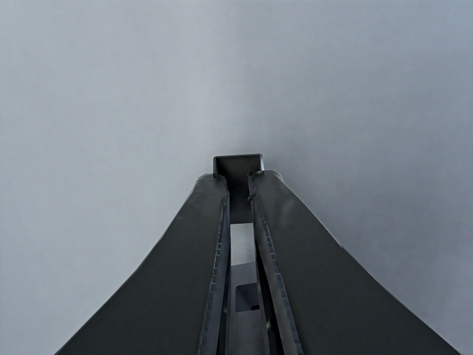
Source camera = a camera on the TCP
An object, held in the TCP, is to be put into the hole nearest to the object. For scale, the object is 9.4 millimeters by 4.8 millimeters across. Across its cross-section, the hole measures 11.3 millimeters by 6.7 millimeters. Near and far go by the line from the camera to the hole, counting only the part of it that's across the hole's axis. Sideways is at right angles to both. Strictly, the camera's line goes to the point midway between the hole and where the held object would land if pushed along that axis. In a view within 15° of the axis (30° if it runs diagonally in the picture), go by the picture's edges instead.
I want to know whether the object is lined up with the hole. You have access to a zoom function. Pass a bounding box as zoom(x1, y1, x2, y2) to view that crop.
zoom(120, 85, 390, 355)
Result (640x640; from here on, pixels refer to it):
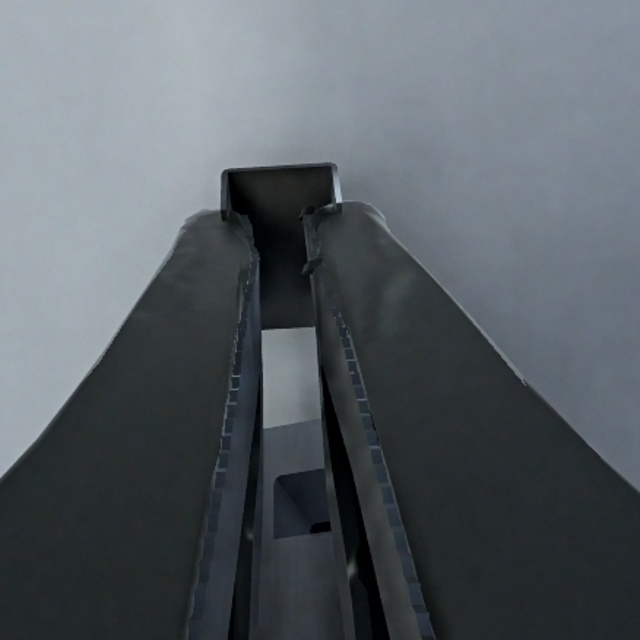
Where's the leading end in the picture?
(290, 344)
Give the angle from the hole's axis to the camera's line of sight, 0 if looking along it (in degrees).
29
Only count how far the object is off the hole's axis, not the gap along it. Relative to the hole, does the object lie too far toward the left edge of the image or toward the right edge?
It lies too far toward the right edge.
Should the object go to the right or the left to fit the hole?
It should go to the left.
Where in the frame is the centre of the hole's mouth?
(326, 498)
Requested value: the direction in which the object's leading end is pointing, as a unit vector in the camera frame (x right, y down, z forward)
[0.05, 0.71, 0.70]
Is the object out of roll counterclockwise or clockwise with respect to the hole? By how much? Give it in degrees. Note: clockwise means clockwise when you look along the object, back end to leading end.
2° counterclockwise
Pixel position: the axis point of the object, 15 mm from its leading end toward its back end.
(283, 238)
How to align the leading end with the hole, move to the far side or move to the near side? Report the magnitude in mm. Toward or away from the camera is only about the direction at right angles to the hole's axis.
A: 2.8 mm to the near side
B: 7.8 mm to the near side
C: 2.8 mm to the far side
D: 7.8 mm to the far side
B
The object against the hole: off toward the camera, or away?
away
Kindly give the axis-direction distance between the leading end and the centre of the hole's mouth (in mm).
14.1
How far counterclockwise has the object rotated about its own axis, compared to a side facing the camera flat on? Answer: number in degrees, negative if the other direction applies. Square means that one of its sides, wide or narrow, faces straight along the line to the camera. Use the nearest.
-1
